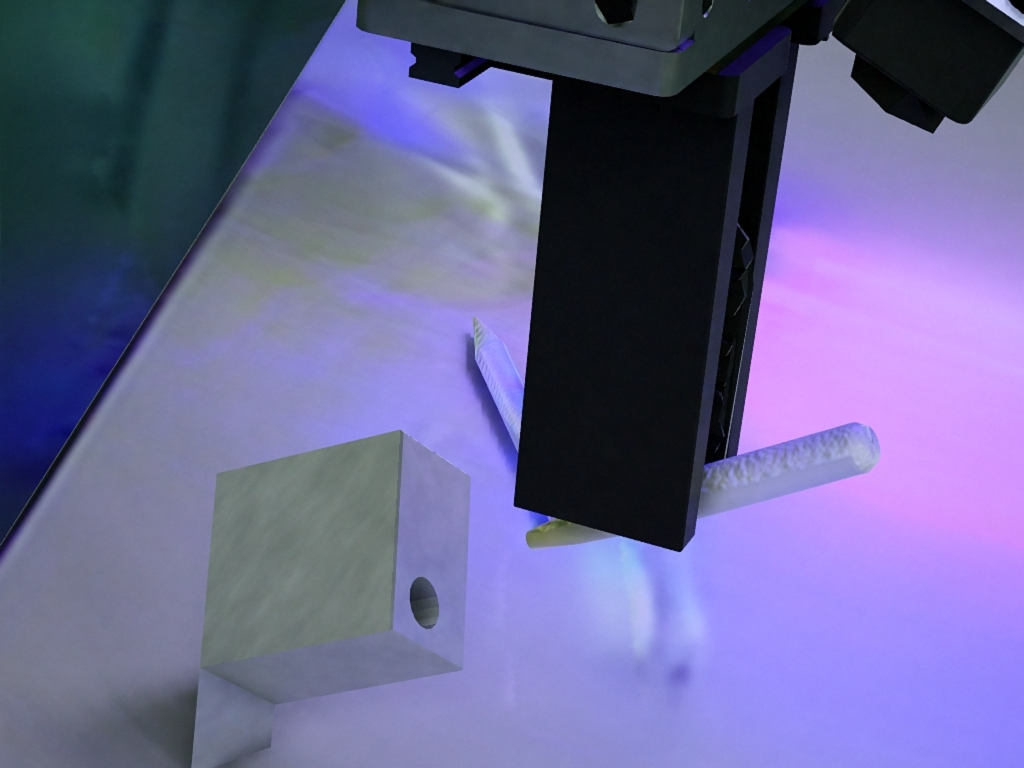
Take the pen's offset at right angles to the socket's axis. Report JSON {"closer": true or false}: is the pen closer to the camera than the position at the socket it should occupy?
{"closer": true}
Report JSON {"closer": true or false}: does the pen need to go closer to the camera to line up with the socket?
{"closer": false}
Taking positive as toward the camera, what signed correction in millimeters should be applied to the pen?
-2.7 mm
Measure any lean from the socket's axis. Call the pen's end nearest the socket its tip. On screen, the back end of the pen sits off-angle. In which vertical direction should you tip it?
Down
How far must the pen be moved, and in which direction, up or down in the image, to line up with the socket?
6.7 mm down
